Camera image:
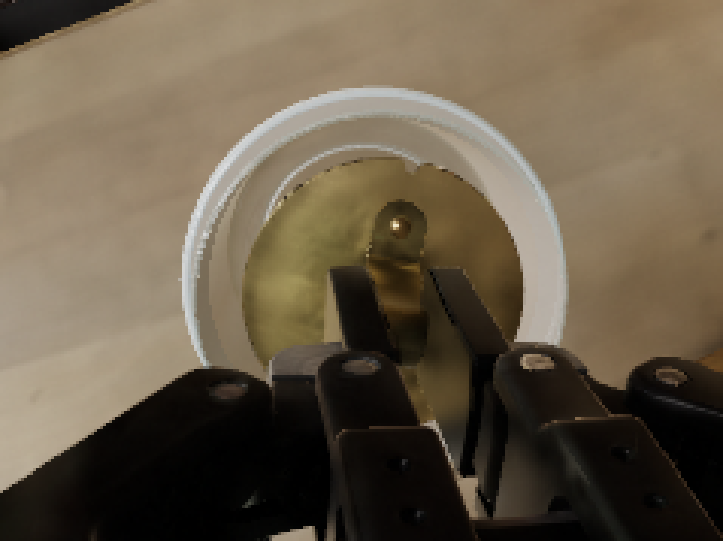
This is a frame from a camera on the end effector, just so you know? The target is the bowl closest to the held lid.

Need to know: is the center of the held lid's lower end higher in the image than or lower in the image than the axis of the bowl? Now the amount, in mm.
4.4 mm higher
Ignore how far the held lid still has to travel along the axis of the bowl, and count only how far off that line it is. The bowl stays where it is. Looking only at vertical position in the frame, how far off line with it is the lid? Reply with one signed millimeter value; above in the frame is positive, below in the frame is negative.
+4.4 mm
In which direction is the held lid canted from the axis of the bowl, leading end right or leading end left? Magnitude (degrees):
1 deg right
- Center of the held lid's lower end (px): [384, 297]
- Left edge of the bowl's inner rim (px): [195, 300]
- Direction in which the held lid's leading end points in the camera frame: [0.11, -0.18, 0.98]
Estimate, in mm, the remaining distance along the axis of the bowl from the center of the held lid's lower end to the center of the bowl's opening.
Can't tell exactly from this far: probably 2 to 24 mm. A closer look would help.
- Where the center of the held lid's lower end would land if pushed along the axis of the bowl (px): [379, 284]
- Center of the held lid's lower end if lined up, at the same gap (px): [386, 317]
